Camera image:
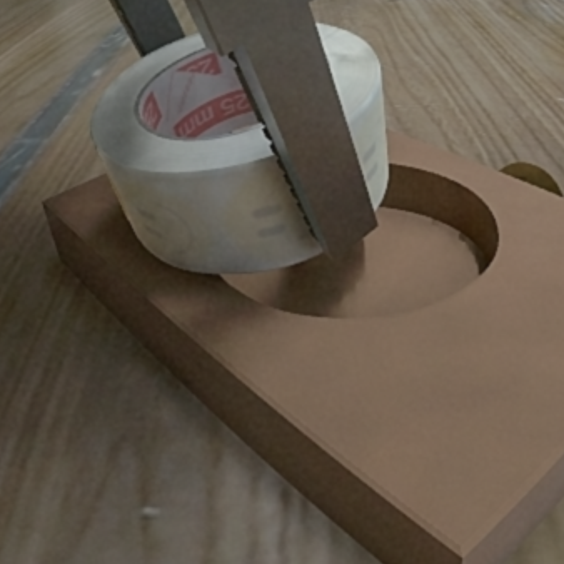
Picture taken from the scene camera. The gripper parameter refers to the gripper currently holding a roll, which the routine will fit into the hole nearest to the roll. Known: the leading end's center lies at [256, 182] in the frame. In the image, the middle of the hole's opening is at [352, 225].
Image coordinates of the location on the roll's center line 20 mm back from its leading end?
[239, 117]
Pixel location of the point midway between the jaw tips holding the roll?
[259, 160]
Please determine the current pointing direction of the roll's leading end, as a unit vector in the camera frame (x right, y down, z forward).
[0.13, 0.68, 0.72]
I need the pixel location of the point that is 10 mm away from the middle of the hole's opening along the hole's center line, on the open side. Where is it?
[350, 189]
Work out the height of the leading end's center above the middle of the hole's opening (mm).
8 mm
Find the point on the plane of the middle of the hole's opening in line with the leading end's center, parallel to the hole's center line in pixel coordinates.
[259, 208]
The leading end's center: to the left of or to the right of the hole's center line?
Left
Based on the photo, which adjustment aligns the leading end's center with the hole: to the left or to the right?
Right
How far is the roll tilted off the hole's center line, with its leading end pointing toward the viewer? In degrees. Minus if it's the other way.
-11
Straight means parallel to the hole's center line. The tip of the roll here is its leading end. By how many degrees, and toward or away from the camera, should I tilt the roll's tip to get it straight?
11 degrees, toward the camera.
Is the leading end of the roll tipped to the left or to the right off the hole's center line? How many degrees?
Right, 6 deg
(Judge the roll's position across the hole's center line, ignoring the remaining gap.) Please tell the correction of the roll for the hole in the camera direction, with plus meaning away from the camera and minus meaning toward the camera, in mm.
-12 mm
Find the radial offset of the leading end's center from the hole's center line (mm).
26 mm
